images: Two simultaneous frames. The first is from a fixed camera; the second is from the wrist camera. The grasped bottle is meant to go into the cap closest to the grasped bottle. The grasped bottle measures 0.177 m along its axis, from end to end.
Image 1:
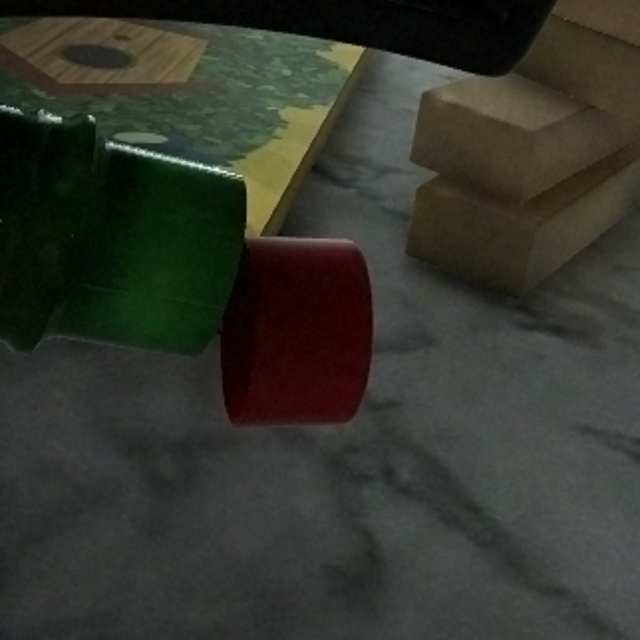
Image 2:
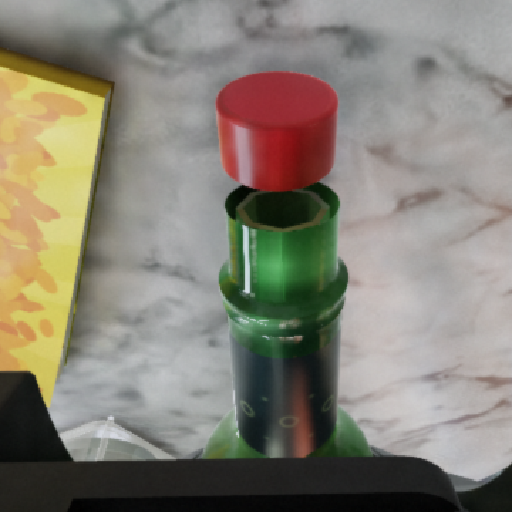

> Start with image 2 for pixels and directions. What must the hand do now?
Swing the grasped bottle's tail end 11.9 deg farther from the camera, pivoting on its leading end. Move the grasped bottle 1 mm left and 10 mm farther from the camera. Then guide it straight in.
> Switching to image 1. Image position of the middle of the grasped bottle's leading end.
(212, 263)
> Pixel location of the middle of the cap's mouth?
(237, 331)
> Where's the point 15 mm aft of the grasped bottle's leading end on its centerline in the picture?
(77, 236)
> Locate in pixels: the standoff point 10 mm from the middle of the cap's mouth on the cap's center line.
(150, 331)
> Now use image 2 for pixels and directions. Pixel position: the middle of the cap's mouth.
(278, 156)
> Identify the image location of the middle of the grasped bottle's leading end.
(282, 201)
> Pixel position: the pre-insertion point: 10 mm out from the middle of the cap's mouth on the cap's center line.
(279, 193)
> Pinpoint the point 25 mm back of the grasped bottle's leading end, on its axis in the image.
(284, 302)
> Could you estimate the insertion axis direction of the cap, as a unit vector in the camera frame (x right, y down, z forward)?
[0.00, -0.80, -0.60]
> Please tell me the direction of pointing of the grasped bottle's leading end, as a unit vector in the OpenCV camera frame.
[-0.01, -0.91, -0.42]
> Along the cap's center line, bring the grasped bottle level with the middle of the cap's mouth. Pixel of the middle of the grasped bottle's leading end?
(282, 184)
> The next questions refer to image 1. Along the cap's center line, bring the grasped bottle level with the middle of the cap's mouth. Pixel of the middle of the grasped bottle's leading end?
(248, 264)
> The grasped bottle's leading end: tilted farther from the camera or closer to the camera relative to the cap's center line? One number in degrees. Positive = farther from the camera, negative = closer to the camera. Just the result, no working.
6.1
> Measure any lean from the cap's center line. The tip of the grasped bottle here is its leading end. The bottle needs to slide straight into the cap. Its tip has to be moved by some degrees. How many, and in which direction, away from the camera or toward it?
6.1 degrees, toward the camera.
